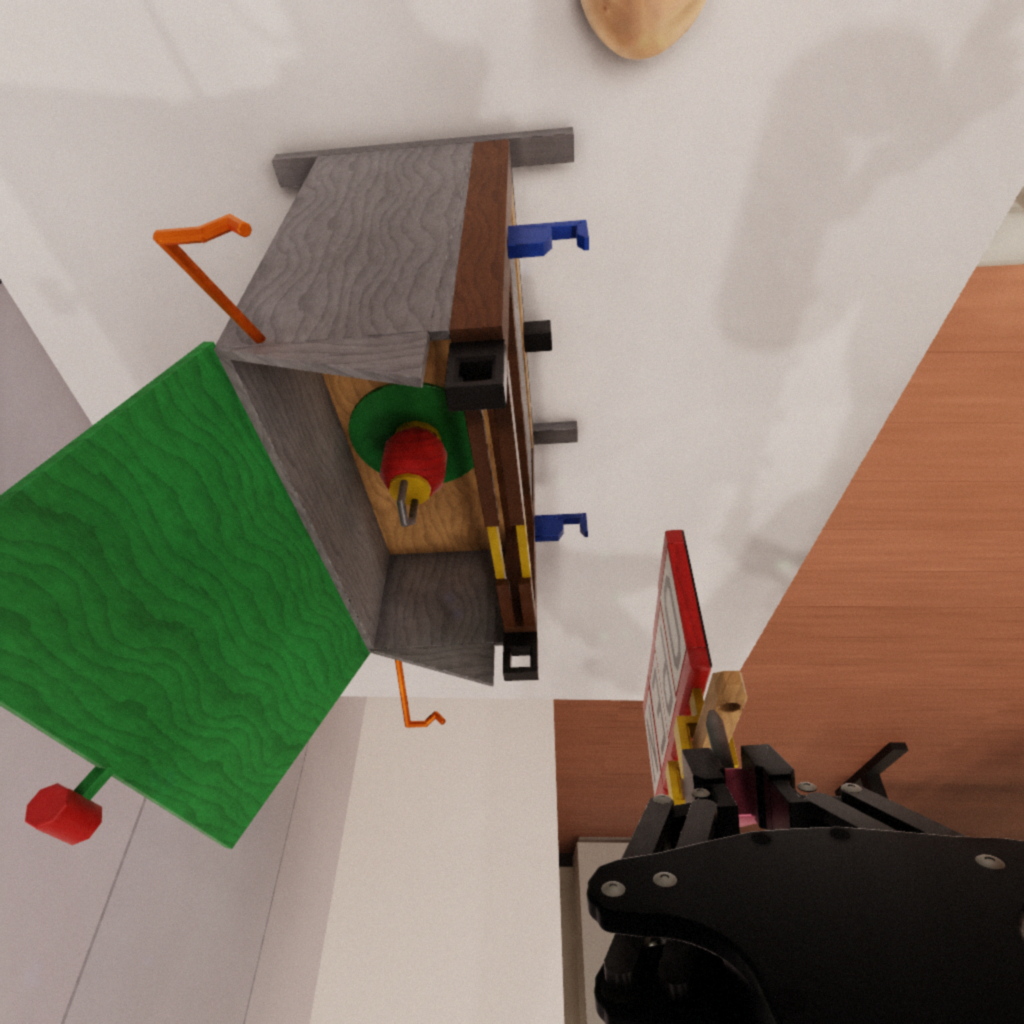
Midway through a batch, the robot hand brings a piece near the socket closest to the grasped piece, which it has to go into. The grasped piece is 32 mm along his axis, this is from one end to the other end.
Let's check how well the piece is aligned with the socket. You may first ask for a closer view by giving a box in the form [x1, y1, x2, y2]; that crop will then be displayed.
[590, 700, 740, 850]
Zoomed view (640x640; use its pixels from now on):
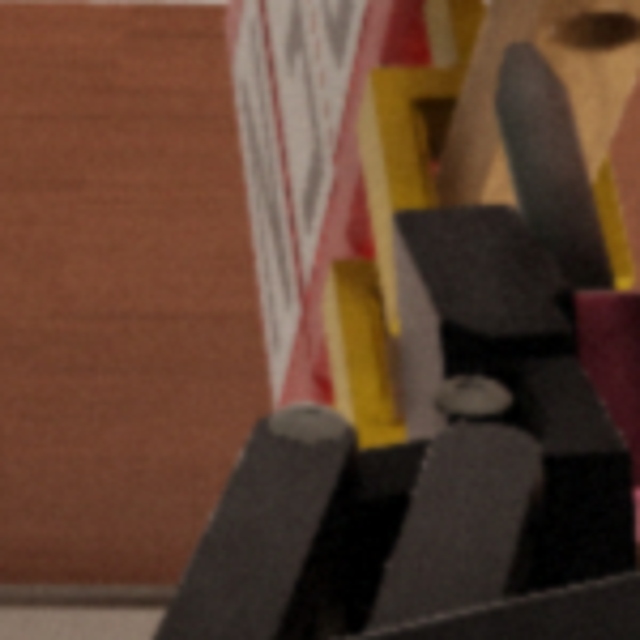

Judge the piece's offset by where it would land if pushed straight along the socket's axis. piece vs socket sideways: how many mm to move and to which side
6 mm, right

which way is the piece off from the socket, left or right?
left

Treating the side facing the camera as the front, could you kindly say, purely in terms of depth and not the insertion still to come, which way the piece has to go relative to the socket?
Toward the back

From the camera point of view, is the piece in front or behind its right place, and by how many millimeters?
In front, 5 mm

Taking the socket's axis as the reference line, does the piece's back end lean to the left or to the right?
Right

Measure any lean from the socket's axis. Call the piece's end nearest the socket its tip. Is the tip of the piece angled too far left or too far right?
Too far left

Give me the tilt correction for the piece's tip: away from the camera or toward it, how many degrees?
Away from the camera, 4°

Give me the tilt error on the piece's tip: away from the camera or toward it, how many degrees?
Toward the camera, 4°
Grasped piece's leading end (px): [518, 45]
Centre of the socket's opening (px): [595, 31]
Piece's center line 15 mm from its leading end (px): [568, 256]
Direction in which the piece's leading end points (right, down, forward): [-0.04, -0.78, 0.62]
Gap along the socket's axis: 2 mm
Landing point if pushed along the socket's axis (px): [512, 15]
